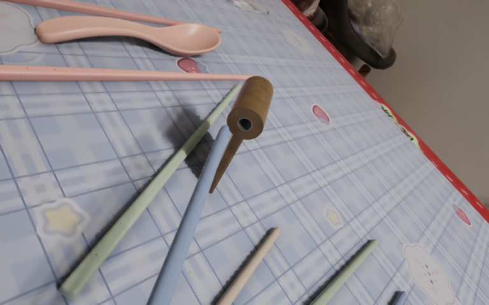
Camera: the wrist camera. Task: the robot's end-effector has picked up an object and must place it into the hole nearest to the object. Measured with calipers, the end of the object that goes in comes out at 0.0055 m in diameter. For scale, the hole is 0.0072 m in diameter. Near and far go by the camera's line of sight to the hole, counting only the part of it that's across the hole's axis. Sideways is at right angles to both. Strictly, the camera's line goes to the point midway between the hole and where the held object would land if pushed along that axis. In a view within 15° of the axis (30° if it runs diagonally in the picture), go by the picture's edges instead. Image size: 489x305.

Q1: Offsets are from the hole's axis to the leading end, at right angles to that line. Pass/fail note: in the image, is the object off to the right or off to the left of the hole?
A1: Off to the left
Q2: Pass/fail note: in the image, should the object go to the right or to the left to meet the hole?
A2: To the right
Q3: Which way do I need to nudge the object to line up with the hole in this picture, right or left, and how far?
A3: Right, 8.4 mm
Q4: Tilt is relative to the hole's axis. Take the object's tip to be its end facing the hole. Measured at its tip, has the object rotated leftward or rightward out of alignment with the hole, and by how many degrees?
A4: Leftward, 2°
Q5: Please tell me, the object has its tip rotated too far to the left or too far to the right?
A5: Too far to the left.
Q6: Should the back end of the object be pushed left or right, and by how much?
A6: Left, 2°
